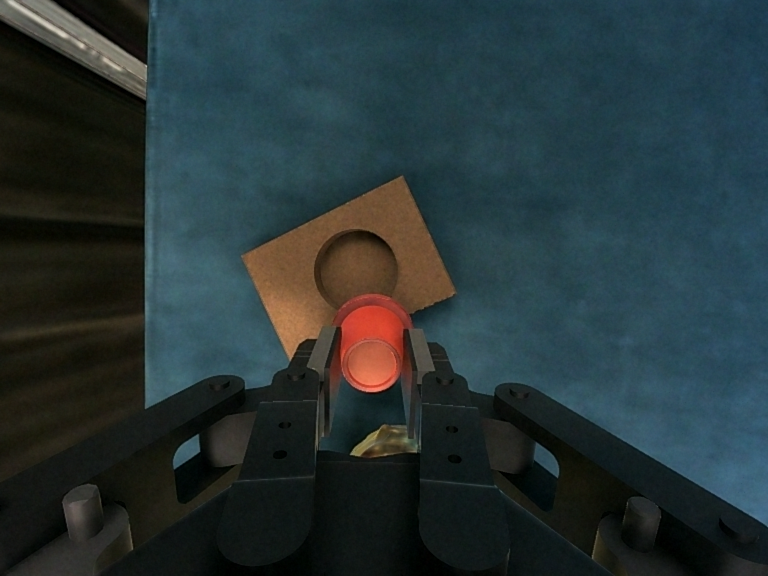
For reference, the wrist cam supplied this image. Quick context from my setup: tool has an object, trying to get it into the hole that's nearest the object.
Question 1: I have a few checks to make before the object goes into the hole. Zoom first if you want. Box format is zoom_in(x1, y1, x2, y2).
zoom_in(200, 130, 560, 490)
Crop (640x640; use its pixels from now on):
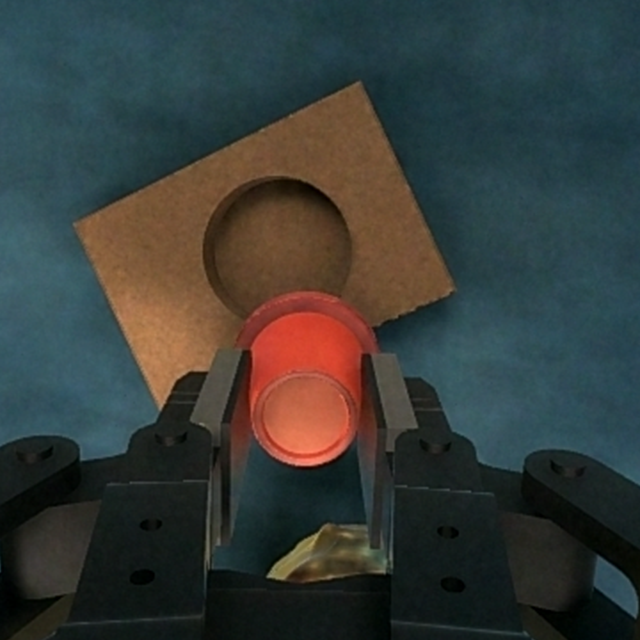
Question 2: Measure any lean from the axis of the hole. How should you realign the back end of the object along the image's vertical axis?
Tilt it up
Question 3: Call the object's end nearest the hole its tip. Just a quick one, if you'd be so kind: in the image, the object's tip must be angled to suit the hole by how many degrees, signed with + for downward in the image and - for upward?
+11°
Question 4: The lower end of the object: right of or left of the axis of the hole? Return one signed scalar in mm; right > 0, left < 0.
8.0
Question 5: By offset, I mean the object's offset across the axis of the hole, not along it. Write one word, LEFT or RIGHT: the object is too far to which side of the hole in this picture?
RIGHT
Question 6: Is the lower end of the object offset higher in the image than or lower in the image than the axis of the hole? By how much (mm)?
Lower, 24.4 mm
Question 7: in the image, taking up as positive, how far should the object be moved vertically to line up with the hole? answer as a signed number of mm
+24.4 mm
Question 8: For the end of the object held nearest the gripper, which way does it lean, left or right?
right
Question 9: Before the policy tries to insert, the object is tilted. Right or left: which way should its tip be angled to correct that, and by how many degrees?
Right, 8 degrees
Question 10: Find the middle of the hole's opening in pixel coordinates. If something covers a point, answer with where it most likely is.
x=276, y=252
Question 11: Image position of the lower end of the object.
x=306, y=361
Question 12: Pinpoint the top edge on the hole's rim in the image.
x=276, y=175
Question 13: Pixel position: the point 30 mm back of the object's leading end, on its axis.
x=305, y=417
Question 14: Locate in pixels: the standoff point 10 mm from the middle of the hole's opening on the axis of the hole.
x=268, y=254
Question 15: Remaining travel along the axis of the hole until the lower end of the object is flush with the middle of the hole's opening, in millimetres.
Hard to tell from nearly end-on: probably 0 to 16 mm. A side view would settle it.
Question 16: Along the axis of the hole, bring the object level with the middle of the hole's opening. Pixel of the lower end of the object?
x=310, y=356
